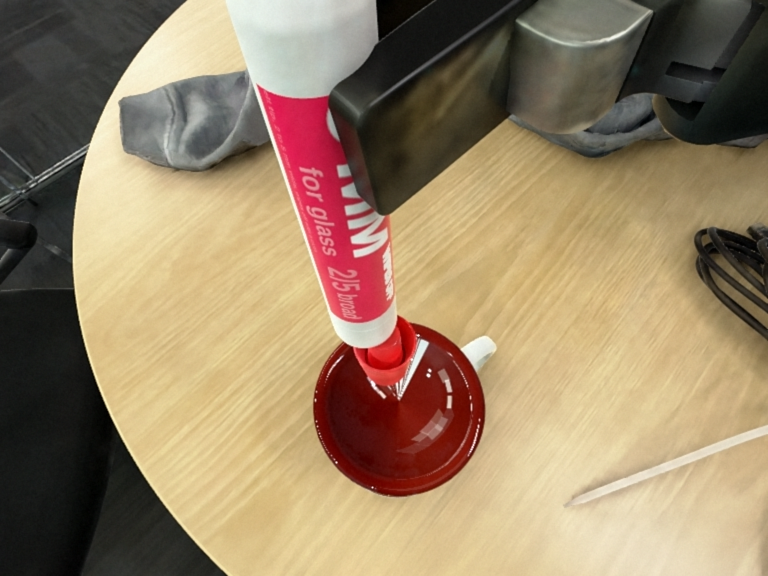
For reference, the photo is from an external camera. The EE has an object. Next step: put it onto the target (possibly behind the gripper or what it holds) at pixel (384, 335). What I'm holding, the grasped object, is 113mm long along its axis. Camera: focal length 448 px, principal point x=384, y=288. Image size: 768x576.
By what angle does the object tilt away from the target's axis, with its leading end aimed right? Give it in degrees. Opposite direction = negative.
1

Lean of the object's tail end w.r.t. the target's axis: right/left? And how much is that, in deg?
Left, 1°

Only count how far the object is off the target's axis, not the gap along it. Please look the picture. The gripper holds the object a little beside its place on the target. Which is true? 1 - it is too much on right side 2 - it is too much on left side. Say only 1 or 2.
2

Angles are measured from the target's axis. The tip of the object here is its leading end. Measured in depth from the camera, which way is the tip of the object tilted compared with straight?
Toward the camera

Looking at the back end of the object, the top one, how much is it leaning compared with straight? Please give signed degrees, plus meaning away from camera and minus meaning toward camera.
+3°

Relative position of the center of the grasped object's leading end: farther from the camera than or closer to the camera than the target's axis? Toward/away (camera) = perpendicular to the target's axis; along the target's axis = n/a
Farther

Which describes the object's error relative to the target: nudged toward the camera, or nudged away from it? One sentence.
It's nudged away from the camera.
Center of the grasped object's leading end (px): x=365, y=319
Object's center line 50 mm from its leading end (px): x=343, y=209
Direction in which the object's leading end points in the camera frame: [0.04, 0.48, 0.88]
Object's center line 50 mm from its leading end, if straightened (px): x=348, y=220
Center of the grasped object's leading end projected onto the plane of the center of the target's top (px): x=365, y=321
